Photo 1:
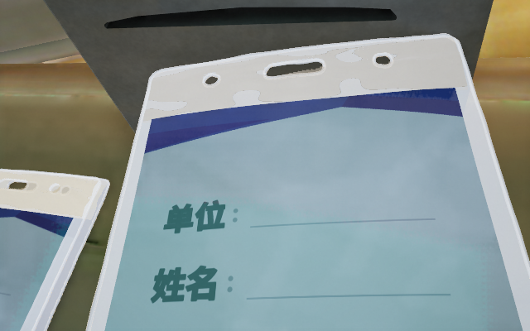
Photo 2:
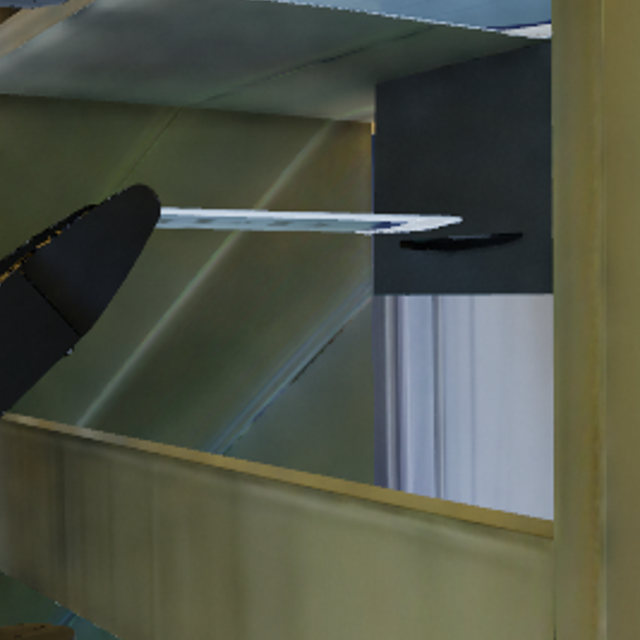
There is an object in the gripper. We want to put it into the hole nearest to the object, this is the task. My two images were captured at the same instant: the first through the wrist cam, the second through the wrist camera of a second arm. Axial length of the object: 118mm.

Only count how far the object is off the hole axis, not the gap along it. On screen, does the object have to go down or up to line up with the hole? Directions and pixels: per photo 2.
Down

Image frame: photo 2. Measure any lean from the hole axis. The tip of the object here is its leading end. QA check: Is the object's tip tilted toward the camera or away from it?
The tip is tilted 9° toward the camera.

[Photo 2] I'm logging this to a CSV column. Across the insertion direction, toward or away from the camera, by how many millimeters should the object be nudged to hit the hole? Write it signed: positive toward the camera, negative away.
15.1

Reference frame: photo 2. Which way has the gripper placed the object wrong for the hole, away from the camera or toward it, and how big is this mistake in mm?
Away from the camera, 15.1 mm.
